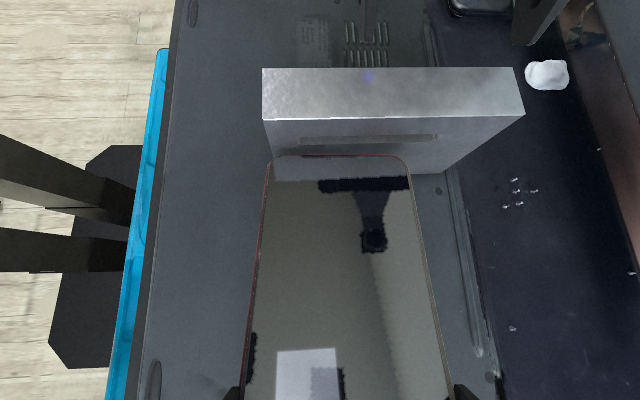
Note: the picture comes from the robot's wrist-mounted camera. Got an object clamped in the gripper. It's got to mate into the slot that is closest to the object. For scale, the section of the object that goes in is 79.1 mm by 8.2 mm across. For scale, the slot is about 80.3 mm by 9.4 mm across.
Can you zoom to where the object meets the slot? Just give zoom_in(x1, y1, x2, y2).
zoom_in(130, 20, 510, 400)
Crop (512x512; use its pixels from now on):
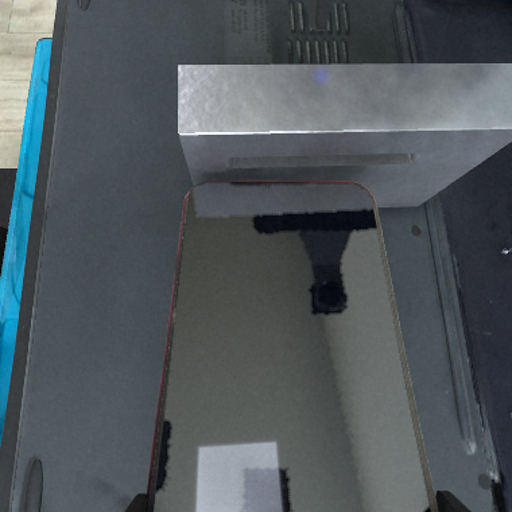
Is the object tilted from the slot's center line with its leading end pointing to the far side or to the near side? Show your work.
If it were straight, the object would be seen about 66° from end-on
It's seen about 52° from end-on
Its tail end leans 66 - 52 = 14° to the near side, so its leading end points to the far side
=> far side
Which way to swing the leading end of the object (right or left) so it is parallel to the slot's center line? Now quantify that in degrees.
right, 1°
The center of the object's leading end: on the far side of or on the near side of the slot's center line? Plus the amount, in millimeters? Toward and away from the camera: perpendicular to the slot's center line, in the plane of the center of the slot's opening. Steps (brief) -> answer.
Leading end at [279, 183], slot at [324, 160]
Gap along the axis ≈ 5.8 mm
Pushed straight in, it lands at [278, 170]
Its miss has a component of 4.1 px to the far side
Scale that way ≈ 1.07 px/mm
Offset = 4.1 / 1.07 = 3.8 mm
=> far side, 3.8 mm
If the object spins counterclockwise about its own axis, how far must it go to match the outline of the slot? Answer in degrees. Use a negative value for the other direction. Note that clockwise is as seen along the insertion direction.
-1
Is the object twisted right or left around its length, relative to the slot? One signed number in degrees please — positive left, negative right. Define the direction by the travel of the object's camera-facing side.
+1
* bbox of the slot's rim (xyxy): [226, 153, 424, 168]
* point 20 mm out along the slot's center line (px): [329, 206]
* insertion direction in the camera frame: [-0.05, -0.97, 0.25]
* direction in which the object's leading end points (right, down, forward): [-0.02, -0.88, 0.47]
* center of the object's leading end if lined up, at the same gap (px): [325, 173]
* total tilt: 14°
